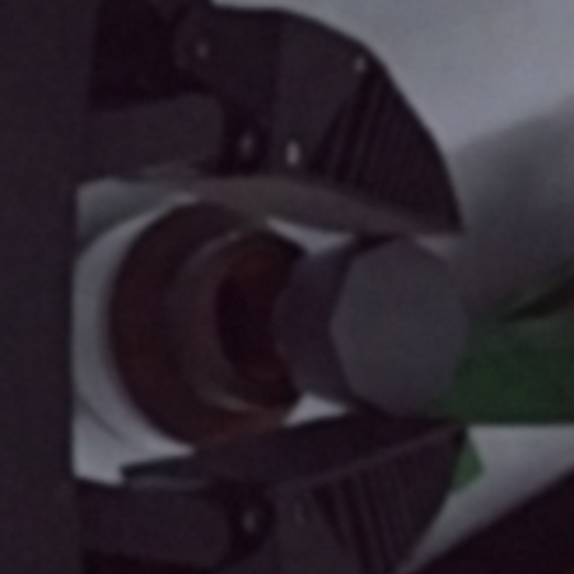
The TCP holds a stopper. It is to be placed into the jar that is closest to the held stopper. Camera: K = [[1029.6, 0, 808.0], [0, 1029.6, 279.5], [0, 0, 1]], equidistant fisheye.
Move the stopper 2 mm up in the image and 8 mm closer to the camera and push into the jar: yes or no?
No. Swing the stopper's rear end 4° up in the image, pivoting on its leading end. Then make that move, and push it straight in.
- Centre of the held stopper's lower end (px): (312, 325)
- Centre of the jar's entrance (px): (268, 318)
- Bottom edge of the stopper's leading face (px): (317, 376)
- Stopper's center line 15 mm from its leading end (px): (356, 325)
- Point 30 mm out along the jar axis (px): (359, 306)
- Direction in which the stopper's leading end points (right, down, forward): [-0.88, 0.03, 0.47]
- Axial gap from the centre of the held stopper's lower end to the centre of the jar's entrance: 3 mm
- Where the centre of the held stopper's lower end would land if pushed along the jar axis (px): (304, 326)
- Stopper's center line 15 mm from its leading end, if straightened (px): (356, 319)
